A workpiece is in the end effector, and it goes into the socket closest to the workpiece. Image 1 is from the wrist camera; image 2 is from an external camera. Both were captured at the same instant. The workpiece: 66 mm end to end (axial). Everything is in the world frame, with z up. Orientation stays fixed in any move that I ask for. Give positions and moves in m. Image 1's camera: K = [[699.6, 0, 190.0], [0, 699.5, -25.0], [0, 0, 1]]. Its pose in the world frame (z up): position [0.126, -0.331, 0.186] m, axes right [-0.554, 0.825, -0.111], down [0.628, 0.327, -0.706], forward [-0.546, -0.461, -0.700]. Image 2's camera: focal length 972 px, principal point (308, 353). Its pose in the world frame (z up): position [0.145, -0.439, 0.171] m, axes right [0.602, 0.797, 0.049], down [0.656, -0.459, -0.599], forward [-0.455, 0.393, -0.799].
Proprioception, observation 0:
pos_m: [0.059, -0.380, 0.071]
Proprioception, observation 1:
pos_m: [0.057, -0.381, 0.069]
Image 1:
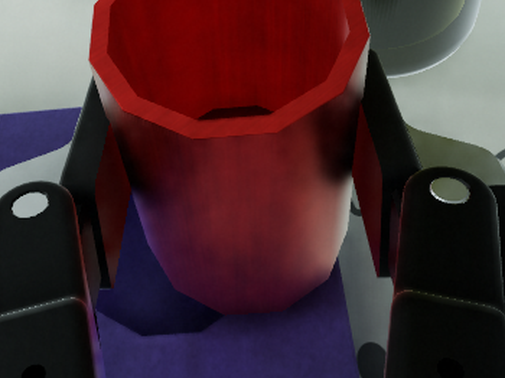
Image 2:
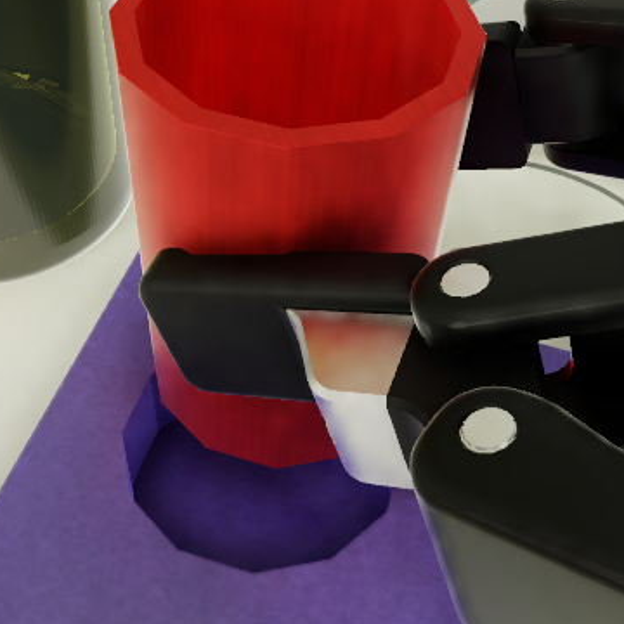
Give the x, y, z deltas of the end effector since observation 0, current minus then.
[-0.002, -0.001, -0.002]
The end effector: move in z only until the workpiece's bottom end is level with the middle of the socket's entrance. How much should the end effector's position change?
[0.000, 0.000, -0.001]
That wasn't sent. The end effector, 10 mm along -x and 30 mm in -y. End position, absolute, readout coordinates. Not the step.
[0.047, -0.411, 0.069]
